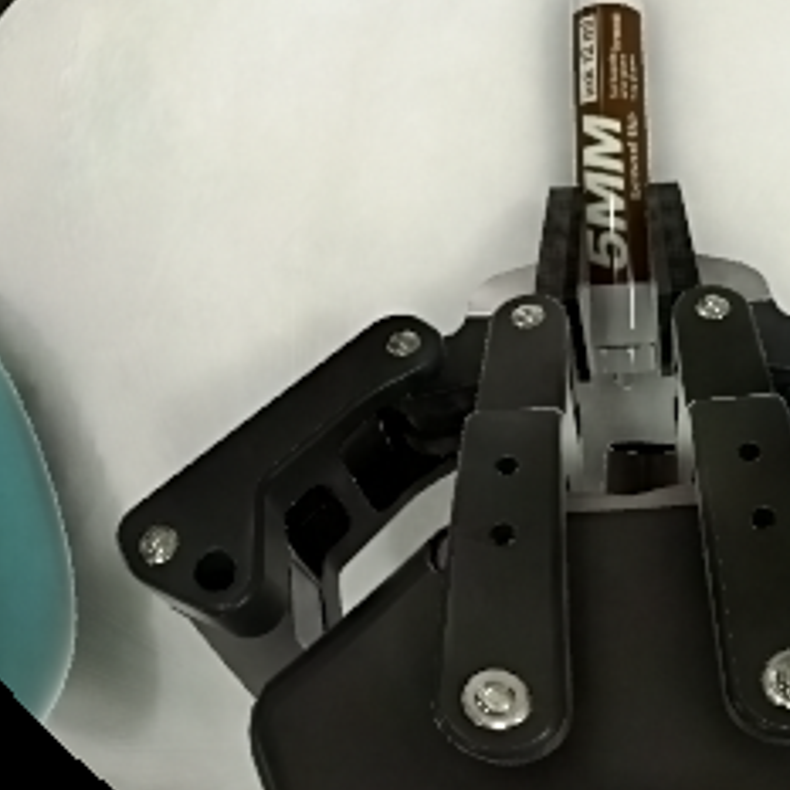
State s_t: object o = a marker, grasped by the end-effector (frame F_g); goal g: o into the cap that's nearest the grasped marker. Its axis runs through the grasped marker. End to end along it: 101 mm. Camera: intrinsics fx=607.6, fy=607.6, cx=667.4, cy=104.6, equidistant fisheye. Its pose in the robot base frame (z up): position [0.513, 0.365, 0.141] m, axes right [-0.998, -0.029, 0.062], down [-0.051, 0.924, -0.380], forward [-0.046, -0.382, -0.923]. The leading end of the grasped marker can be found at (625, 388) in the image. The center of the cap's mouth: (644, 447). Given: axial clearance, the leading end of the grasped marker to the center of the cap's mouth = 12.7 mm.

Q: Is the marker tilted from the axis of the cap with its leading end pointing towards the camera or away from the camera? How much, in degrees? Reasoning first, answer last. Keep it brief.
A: If it were straight, the marker would be seen about 86° from end-on
It's seen about 83° from end-on
Its rear end leans 86 - 83 = 3° towards the camera, so its leading end points away from the camera
Answer: away, 3°
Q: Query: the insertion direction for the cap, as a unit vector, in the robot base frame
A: [0.00, 1.00, 0.00]
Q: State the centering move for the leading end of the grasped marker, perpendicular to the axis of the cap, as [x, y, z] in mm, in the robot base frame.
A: [-4.3, 0.0, 2.8]
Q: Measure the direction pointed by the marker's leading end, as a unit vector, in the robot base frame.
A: [-0.10, 0.99, -0.05]
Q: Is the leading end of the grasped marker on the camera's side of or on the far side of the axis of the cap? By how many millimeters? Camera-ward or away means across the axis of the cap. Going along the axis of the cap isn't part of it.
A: Hard to tell from this view: somewhere between 11.0 mm to the camera's side and 8.0 mm to the far side. I'd look again from closer, or from another side.
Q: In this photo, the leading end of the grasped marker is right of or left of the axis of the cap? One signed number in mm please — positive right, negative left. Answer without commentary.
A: -4.3
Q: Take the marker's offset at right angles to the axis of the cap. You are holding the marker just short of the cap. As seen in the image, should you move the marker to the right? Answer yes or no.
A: Yes
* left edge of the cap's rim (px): (609, 446)
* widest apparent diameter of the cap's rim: 69 px
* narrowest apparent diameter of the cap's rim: 11 px
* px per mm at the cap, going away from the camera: 0.8
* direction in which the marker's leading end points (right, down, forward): [0.07, 0.94, -0.33]
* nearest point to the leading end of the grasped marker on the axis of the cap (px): (645, 389)
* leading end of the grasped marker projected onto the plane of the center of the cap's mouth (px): (623, 444)
